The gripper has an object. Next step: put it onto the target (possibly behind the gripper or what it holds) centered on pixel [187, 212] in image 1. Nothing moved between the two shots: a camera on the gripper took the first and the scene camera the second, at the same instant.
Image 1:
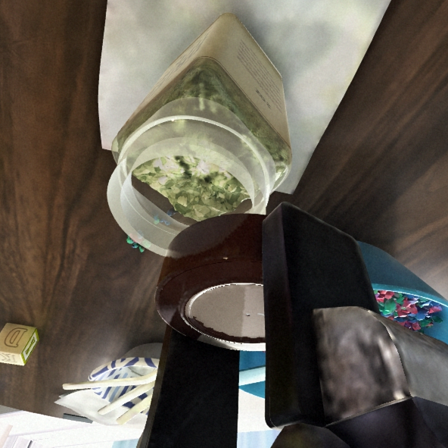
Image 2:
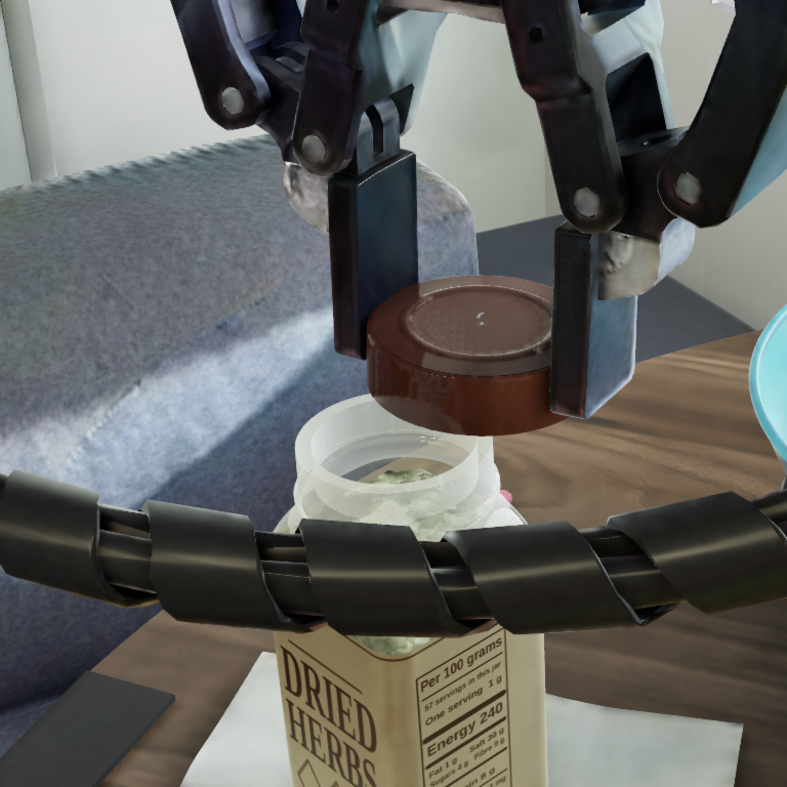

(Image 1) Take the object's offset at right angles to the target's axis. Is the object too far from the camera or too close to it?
Too far from the camera, by 15 mm.
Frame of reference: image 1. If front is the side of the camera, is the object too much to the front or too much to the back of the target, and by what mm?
Too much to the back, 15 mm.
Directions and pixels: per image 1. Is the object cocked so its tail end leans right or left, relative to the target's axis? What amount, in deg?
0°
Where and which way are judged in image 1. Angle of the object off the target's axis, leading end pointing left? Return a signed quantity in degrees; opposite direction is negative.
0
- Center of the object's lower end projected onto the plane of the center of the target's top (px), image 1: (250, 261)
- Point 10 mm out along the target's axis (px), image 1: (179, 242)
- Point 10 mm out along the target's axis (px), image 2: (390, 393)
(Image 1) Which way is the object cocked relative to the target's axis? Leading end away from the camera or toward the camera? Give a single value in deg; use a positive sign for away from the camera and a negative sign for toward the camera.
-3
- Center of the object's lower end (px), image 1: (249, 271)
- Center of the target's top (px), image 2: (393, 439)
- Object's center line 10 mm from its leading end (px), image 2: (481, 333)
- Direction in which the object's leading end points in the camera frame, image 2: [0.00, 0.87, 0.49]
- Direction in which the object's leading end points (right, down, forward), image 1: [0.04, -0.69, 0.73]
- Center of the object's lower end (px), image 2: (480, 379)
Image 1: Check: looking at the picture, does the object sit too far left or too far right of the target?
Too far right
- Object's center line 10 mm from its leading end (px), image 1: (248, 305)
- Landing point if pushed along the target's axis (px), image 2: (481, 394)
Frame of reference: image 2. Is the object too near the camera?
No
